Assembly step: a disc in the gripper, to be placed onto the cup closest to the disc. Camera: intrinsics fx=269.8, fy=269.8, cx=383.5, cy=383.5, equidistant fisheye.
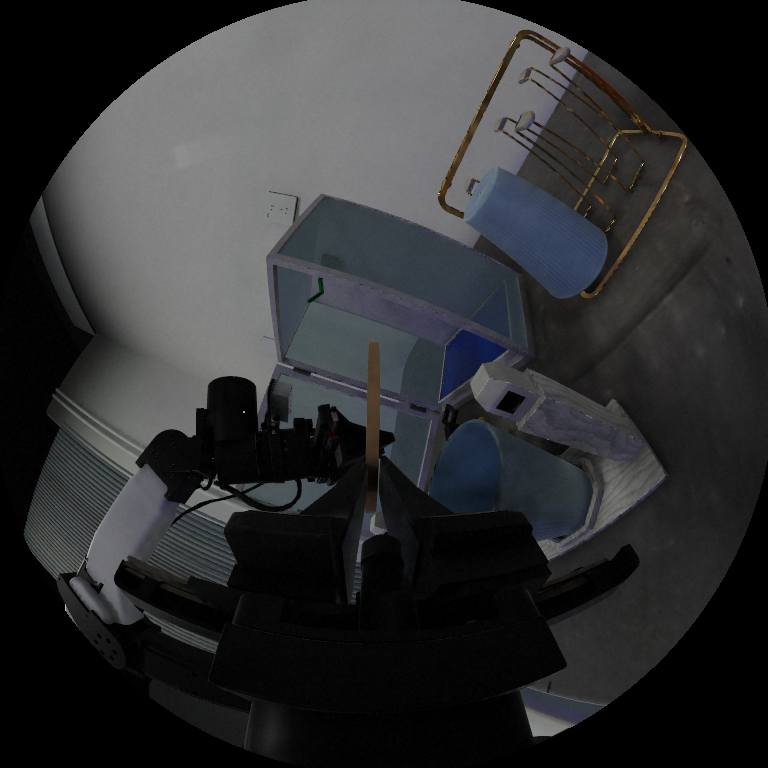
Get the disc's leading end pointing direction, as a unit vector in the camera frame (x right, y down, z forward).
[1.00, 0.03, 0.06]
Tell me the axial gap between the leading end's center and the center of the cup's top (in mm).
51.6 mm
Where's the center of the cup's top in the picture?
(457, 484)
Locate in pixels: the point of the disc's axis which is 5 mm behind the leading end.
(367, 426)
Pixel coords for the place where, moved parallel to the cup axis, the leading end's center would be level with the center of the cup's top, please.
(444, 446)
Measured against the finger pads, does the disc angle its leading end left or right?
Right
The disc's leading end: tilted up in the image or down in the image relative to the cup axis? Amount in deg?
Up, 15 degrees
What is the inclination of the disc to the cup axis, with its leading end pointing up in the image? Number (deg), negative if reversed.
15
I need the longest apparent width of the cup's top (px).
137 px
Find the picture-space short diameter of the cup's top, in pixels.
71 px
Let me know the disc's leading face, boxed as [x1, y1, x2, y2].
[373, 341, 379, 513]
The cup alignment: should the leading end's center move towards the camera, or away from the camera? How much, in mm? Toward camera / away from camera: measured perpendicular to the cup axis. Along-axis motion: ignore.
Towards, 31.6 mm
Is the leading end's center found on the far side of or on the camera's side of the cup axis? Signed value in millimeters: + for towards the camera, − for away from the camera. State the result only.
-31.6
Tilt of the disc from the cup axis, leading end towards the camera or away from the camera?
Towards
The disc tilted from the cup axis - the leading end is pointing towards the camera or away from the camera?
Towards
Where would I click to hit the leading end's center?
(375, 426)
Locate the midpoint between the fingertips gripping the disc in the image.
(372, 465)
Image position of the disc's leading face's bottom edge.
(374, 510)
